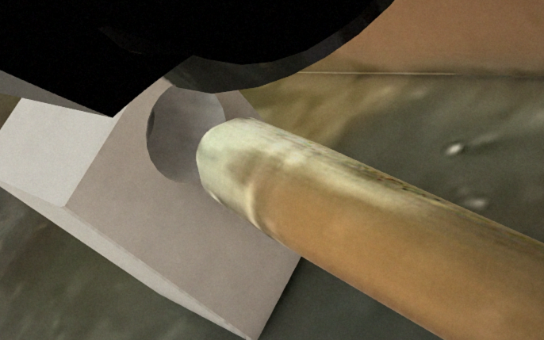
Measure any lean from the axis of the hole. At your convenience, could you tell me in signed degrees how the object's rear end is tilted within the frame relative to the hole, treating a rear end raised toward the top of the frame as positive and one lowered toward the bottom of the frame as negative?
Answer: -10°
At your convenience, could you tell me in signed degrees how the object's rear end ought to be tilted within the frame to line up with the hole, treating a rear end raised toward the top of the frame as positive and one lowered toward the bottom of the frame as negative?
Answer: +10°
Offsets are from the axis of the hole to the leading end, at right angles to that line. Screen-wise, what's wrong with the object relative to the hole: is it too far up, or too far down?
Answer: It's too far down on the screen.
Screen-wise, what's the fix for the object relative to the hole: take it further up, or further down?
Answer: Take it further up on the screen.
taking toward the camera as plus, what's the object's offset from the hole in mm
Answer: +1.5 mm
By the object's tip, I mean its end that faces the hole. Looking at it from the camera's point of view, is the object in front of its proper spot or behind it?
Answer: front
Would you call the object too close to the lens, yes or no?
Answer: Yes
